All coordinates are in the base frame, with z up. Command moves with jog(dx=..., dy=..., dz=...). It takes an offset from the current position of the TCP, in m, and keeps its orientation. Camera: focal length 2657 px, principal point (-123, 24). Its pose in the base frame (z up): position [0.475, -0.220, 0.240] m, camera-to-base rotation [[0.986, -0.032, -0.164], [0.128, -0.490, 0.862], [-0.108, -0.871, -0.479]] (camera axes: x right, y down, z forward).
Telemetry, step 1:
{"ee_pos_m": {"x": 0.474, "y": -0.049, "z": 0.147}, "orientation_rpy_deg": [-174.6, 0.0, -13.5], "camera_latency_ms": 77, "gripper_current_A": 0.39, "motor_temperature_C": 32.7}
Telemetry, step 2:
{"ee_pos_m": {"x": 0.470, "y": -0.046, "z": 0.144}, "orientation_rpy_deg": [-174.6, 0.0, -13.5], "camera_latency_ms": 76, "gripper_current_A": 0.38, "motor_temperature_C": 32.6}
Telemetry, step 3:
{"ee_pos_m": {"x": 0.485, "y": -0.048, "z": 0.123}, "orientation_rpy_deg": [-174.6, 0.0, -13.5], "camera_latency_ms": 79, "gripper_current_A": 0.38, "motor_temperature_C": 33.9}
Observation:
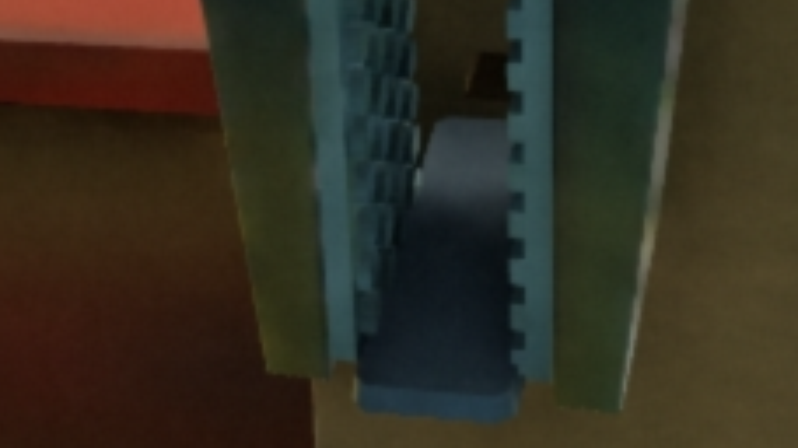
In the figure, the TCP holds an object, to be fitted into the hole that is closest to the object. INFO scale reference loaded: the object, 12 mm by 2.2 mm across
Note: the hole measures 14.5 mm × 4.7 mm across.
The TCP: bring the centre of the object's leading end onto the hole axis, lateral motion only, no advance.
jog(dx=0.003, dy=-0.001, dz=0.002)
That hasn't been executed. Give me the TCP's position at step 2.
{"x": 0.470, "y": -0.046, "z": 0.144}
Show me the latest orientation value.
[-174.6, 0.0, -13.5]
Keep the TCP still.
jog(dx=0.000, dy=0.000, dz=0.000)
